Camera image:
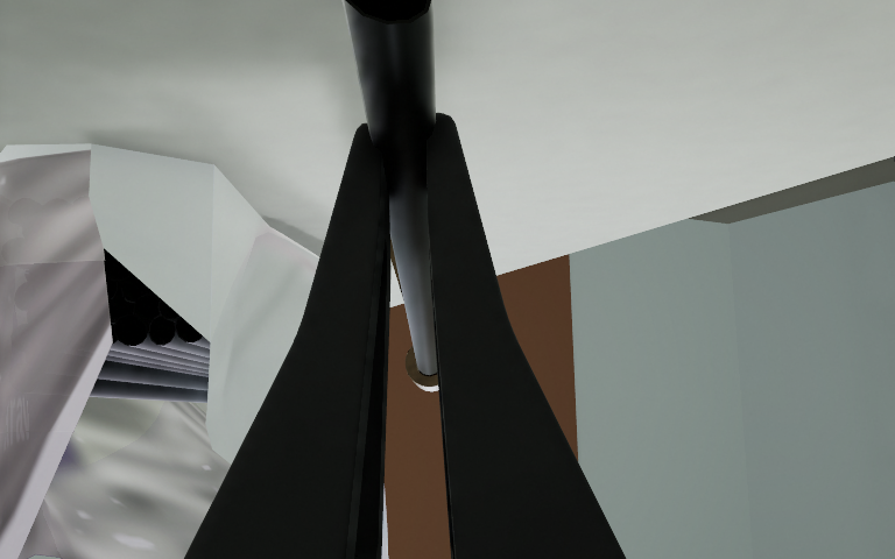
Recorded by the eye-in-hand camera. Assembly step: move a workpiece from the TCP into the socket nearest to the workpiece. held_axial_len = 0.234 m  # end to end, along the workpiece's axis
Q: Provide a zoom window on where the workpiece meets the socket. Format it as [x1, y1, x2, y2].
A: [370, 290, 490, 410]
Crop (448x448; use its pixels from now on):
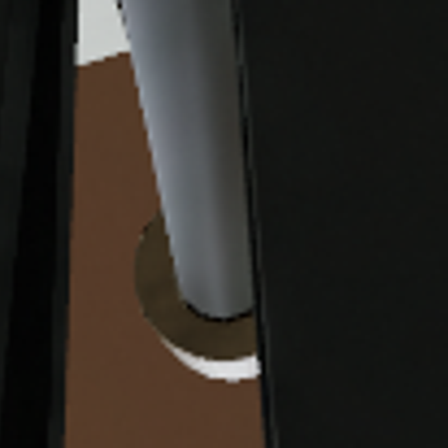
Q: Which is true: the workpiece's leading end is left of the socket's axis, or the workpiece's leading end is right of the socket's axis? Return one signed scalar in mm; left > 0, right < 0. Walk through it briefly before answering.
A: Leading end at x=222, y=272, socket at x=223, y=271
Gap along the axis ≈ 5.9 mm
Pushed straight in, it lands at x=223, y=276
Its miss has a component of 0.2 px right
Scale that way ≈ 10.28 px/mm
Offset = 0.2 / 10.28 = 0.0 mm
So: 0.0
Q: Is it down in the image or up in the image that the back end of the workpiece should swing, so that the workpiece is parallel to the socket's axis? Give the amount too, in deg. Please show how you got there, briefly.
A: Leading end at x=222, y=272
50 mm back along its center line: x=212, y=177
If it were straight, that would be at x=212, y=235
The difference has a component of 58.1 px up in the image
At about 12.46 px/mm, that's 58.1 / 12.46 = 4.7 mm
Its back end leans asin(4.7 / 50) = 5° that way, so its leading end points down in the image
So: Down, 5°
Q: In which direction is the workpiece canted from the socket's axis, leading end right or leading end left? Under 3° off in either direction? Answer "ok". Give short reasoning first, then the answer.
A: Leading end at x=222, y=272
50 mm back along its center line: x=212, y=177
If it were straight, that would be at x=212, y=235
The difference has a component of 1.0 px left
At about 12.46 px/mm, that's 1.0 / 12.46 = 0.1 mm
Its back end leans asin(0.1 / 50) = 0° that way
So: ok
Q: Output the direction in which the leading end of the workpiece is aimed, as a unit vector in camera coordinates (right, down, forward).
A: [0.00, 0.25, 0.97]
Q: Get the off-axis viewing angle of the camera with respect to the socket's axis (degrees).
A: 4°
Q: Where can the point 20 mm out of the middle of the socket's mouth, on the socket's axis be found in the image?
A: x=220, y=258
